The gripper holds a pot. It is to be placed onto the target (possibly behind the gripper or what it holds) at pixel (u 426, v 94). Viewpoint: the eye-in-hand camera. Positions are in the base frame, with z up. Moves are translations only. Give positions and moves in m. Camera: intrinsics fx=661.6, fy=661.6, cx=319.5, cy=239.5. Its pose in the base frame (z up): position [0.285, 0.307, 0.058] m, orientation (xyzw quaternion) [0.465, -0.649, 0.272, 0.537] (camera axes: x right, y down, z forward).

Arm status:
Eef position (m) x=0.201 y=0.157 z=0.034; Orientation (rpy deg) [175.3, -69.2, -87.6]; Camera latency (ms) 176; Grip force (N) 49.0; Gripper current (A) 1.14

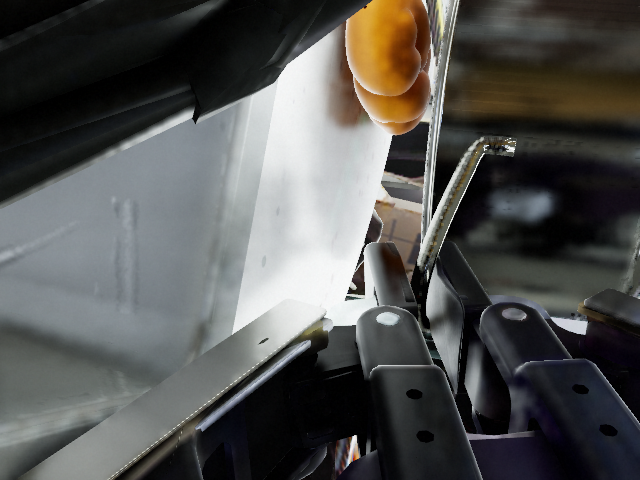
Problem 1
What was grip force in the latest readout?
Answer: 49.0 N

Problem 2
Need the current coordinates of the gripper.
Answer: x=0.201 y=0.157 z=0.034
